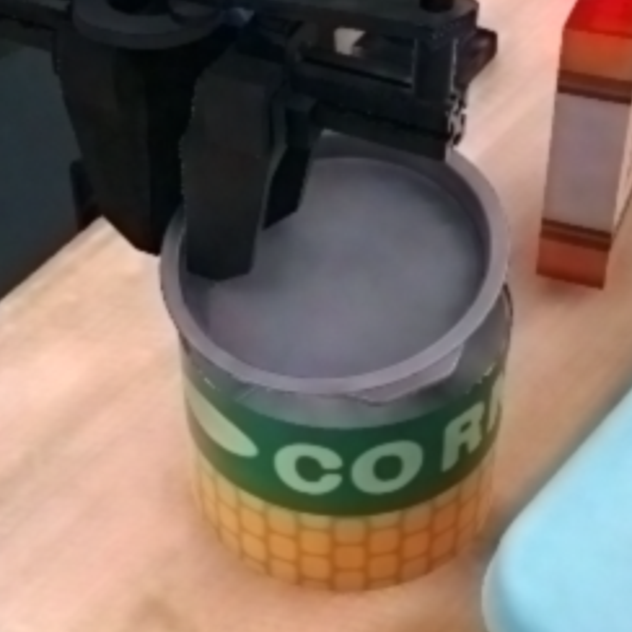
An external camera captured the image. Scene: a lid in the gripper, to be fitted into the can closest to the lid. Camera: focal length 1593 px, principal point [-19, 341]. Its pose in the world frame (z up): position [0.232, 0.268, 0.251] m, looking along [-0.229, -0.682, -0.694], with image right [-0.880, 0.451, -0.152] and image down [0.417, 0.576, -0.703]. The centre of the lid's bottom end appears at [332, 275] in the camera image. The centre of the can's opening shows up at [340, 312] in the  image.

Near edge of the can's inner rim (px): [340, 430]
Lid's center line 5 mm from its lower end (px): [330, 260]
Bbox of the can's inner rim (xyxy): [184, 210, 505, 428]
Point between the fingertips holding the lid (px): [199, 231]
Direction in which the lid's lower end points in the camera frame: [0.24, 0.56, 0.79]
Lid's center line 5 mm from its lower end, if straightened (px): [332, 256]
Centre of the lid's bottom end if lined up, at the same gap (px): [340, 269]
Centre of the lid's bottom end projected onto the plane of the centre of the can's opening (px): [332, 319]
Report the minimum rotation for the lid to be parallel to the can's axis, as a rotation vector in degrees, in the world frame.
[6, -9, 0]
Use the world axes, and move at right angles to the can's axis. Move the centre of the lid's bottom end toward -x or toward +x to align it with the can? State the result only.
-x
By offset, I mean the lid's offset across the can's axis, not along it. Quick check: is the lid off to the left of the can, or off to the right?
It's off to the left.
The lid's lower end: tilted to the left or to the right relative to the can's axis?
Right
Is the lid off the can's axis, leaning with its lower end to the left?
No
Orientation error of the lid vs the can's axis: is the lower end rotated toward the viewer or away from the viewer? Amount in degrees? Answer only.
10° away
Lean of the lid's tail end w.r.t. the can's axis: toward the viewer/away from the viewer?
Toward
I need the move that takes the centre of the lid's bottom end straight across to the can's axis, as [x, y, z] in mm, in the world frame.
[-2.5, -0.6, 0.0]
